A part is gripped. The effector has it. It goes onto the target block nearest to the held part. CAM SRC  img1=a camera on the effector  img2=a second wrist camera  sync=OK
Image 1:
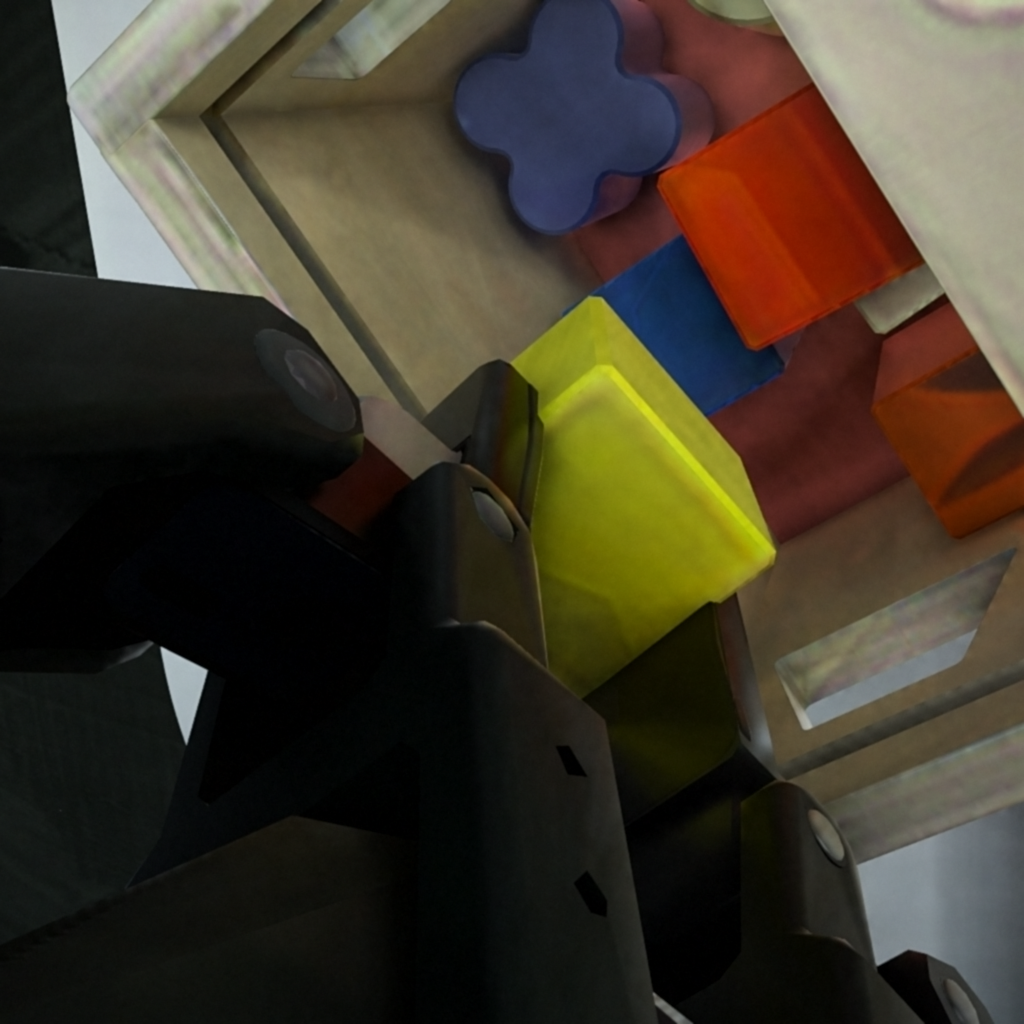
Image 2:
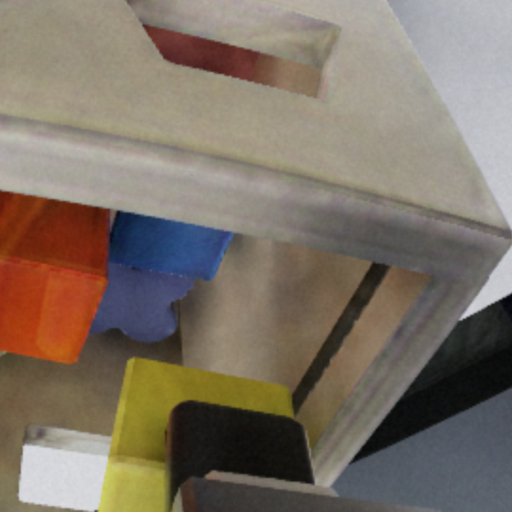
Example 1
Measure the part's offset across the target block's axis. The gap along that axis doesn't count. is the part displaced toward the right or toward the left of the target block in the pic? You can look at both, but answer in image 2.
toward the right

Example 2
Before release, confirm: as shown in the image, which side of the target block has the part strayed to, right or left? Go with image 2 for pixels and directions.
Right

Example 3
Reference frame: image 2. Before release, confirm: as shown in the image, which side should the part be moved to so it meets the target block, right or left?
Left

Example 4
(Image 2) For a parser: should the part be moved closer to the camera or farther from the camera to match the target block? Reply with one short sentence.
It should be moved farther from the camera.

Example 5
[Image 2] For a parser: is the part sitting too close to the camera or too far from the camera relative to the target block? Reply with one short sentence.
It is too close to the camera.

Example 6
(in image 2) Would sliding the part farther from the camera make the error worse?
No

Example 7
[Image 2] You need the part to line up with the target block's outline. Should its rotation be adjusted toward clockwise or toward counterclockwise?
It should be adjusted toward clockwise.

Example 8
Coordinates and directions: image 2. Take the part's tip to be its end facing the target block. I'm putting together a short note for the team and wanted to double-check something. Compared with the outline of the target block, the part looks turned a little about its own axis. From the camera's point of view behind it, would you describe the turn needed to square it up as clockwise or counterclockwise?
Clockwise

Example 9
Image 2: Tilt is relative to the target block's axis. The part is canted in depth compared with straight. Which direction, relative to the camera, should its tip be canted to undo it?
Toward the camera

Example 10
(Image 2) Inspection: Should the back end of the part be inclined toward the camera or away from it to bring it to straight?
The back end should be inclined 17° away from the camera.

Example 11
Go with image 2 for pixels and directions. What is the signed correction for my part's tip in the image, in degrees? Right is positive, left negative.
-5°

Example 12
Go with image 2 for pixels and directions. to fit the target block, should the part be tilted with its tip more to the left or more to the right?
left

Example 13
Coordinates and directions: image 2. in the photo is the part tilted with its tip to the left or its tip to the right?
right
